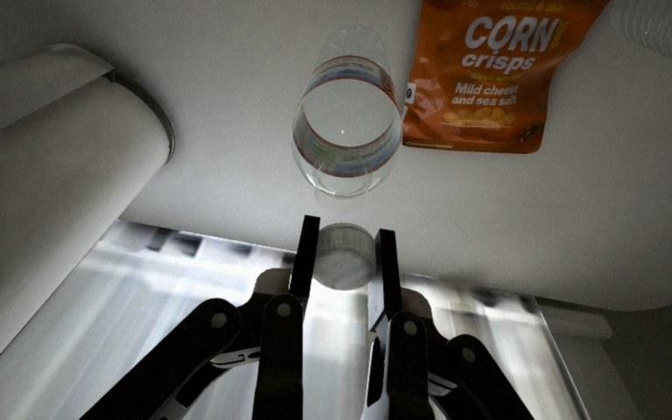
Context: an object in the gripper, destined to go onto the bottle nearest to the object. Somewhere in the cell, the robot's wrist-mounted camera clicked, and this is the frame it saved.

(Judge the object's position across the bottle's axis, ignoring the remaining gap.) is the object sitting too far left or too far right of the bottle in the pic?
too far right
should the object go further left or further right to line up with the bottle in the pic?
further left
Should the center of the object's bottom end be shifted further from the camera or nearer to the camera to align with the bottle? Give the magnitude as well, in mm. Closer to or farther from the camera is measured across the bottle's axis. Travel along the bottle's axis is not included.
15.5 mm nearer
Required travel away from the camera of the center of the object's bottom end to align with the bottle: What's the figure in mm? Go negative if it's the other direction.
-15.5
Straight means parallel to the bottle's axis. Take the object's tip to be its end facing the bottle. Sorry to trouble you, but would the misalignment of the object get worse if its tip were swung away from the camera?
Yes
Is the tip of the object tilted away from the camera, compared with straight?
Yes
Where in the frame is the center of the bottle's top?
(342, 177)
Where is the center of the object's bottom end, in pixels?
(343, 246)
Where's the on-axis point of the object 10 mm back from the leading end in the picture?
(343, 263)
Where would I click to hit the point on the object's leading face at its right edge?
(375, 248)
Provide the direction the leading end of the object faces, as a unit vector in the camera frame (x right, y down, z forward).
[0.05, -0.62, 0.79]
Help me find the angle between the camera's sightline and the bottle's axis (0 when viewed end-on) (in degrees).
38
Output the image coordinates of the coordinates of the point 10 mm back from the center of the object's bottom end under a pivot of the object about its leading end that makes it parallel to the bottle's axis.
(342, 264)
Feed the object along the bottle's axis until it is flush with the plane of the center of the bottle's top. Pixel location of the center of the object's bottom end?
(347, 201)
